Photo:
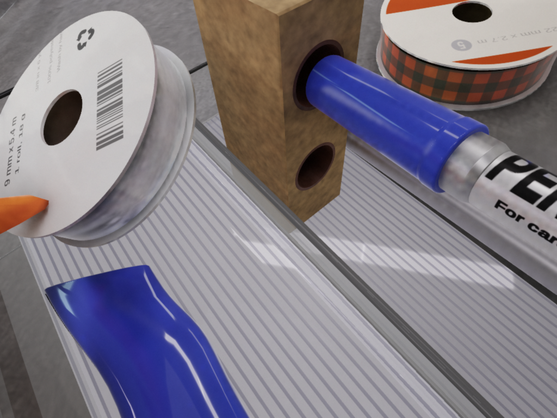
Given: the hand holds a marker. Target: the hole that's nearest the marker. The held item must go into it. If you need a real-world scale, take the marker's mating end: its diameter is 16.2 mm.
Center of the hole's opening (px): x=319, y=77
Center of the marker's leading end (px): x=325, y=81
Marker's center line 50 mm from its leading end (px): x=473, y=168
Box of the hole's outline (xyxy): [295, 44, 341, 107]
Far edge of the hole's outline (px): x=334, y=85
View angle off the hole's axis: 55°
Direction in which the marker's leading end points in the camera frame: [-0.55, -0.58, 0.60]
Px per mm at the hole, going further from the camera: 1.9
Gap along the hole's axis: 3 mm
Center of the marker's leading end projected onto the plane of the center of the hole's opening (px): x=318, y=77

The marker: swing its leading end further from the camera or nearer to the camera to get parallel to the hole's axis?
Nearer

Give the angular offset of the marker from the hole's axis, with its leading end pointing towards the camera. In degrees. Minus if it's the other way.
-9
